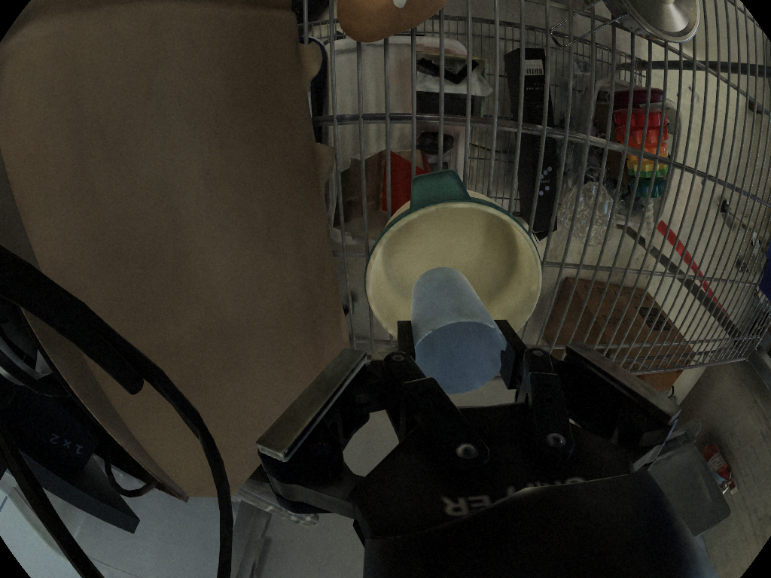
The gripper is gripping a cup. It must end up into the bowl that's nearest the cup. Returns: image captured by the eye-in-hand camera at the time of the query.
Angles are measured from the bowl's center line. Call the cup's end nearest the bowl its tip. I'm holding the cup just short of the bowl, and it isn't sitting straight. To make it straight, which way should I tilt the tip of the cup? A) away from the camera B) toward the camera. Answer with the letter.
B

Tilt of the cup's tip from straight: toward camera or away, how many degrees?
Away, 2°

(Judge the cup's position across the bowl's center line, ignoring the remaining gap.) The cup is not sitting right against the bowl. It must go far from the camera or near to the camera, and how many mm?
Far from the camera, by 7 mm.

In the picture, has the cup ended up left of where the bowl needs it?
Yes

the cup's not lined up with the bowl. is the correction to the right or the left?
to the right

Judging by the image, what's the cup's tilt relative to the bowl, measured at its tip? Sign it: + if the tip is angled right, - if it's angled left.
-6°

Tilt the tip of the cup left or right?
Right
